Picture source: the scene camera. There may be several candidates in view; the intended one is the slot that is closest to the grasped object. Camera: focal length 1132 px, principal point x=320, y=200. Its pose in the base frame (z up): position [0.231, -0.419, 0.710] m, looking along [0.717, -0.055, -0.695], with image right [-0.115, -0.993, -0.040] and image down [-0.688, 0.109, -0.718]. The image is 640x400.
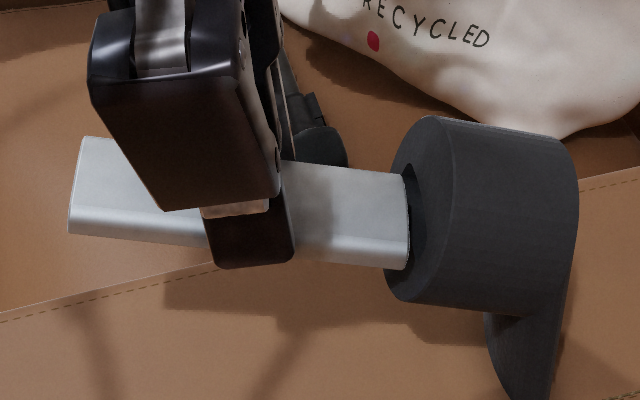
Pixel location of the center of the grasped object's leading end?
x=404, y=218

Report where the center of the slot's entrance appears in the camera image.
x=414, y=207

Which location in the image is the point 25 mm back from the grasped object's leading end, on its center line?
x=315, y=207

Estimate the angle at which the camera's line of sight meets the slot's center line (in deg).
69

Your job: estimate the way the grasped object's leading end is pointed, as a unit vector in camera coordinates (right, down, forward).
[0.98, 0.12, 0.14]

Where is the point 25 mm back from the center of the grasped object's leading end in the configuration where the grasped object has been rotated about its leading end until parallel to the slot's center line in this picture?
x=318, y=205

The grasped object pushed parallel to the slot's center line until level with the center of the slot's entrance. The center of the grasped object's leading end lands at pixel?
x=416, y=220

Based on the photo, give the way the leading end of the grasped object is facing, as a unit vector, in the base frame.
[-0.09, -0.97, -0.22]

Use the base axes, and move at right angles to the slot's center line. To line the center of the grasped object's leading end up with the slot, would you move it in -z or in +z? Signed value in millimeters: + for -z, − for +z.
0

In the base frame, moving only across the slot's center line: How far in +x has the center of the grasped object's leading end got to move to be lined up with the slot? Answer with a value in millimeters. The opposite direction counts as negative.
+5

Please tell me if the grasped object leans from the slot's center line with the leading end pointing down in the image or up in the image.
Up

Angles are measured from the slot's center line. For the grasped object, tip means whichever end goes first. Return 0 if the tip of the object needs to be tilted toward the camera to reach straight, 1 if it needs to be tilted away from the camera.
1

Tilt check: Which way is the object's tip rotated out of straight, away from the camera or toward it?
The tip is rotated 9° toward the camera.

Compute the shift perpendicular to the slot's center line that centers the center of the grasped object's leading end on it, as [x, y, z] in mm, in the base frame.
[4.5, -0.1, 0.4]

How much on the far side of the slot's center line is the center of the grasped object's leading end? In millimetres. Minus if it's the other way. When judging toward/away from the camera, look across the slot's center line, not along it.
-3

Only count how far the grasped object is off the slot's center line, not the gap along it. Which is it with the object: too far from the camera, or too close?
Too close to the camera, 3 mm.
